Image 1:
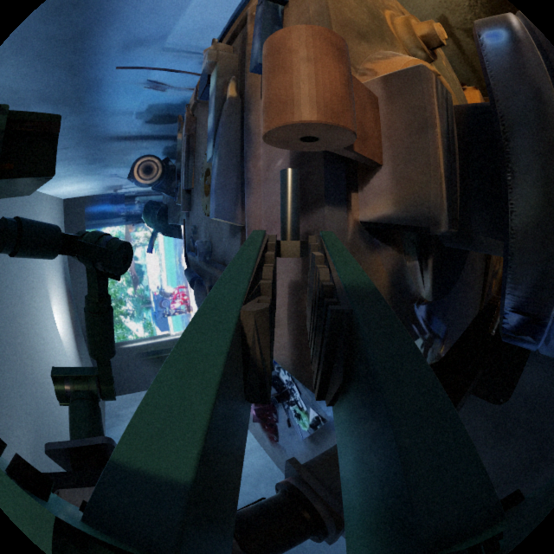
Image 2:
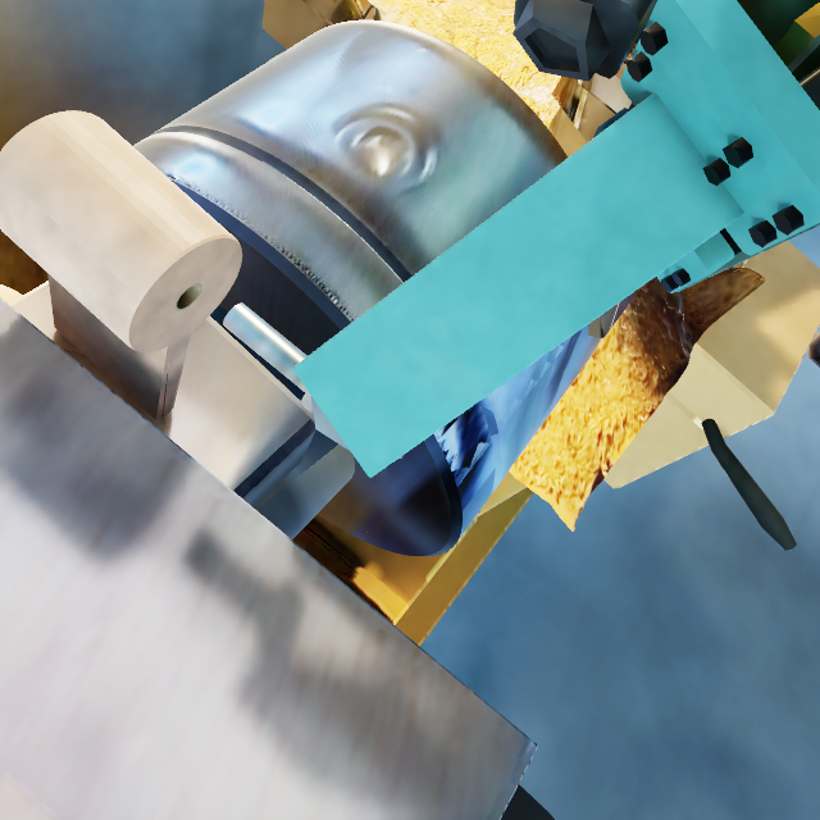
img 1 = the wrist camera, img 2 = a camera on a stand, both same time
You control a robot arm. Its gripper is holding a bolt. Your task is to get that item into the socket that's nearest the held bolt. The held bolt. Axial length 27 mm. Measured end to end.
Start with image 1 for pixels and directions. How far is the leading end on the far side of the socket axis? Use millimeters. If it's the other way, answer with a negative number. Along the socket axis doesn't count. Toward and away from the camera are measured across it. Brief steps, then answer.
Image 1: leading end at [289, 170], socket at [309, 139]
Image 2: leading end at [233, 314], socket at [188, 297]
Let g be the gap along the axis, d the offset away from image 1's camera, and s the offset to the right in image 1
s ≈ -6.5 mm
In image 1 it looks 9.9 mm out along the axis: 0.95 g + 0.32 d + 0.01 s = 9.9
In image 2 it looks -3.3 mm across the axis (down is positive): 0.97 d - 0.24 s = -3.3
Solving: g = 12.2 mm, d = -5.0 mm
Answer: -5.0

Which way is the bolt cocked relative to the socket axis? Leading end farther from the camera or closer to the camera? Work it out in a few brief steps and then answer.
If it were straight, the bolt would be seen about 79° from end-on
It's seen about 76° from end-on
Its tail end leans 79 - 76 = 3° closer to the camera, so its leading end points farther from the camera
Answer: Farther
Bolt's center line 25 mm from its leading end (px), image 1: [290, 249]
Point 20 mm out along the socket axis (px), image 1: [310, 196]
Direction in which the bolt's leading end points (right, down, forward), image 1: [-0.01, -0.98, -0.19]
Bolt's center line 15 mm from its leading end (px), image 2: [290, 361]
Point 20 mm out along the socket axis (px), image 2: [258, 359]
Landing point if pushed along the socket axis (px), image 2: [188, 274]
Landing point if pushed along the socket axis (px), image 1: [289, 134]
